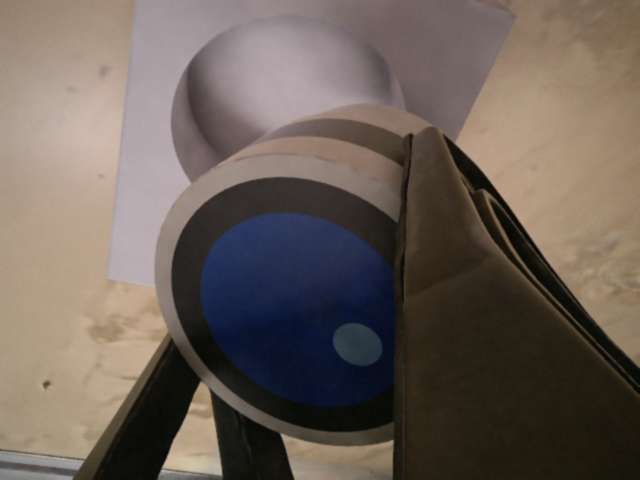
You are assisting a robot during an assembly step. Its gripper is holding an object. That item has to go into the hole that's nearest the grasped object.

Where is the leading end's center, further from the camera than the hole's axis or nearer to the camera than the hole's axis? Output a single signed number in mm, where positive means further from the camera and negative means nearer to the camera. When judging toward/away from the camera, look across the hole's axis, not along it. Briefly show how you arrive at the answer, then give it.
Leading end at [369, 209], hole at [290, 136]
Gap along the axis ≈ 22.8 mm
Pushed straight in, it lands at [358, 163]
Its miss has a component of 35.6 px further from the camera
Scale that way ≈ 3.47 px/mm
Offset = 35.6 / 3.47 = 10.3 mm
So: 10.3

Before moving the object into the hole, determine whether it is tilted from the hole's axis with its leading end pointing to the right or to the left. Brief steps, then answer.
Leading end at [369, 209]
30 mm back along its center line: [330, 270]
If it were straight, that would be at [388, 296]
The difference has a component of 54.4 px to the left
At about 5.38 px/mm, that's 54.4 / 5.38 = 10.1 mm
Its tail end leans asin(10.1 / 30) = 20° that way, so its leading end points to the right
So: Right

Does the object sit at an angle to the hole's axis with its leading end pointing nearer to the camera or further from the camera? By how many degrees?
13° further

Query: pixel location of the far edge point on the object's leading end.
[371, 300]

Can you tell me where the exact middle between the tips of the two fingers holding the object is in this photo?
[315, 247]

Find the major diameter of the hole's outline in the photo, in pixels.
236

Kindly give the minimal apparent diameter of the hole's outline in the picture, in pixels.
217

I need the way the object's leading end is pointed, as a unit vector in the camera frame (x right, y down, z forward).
[0.31, -0.42, 0.85]
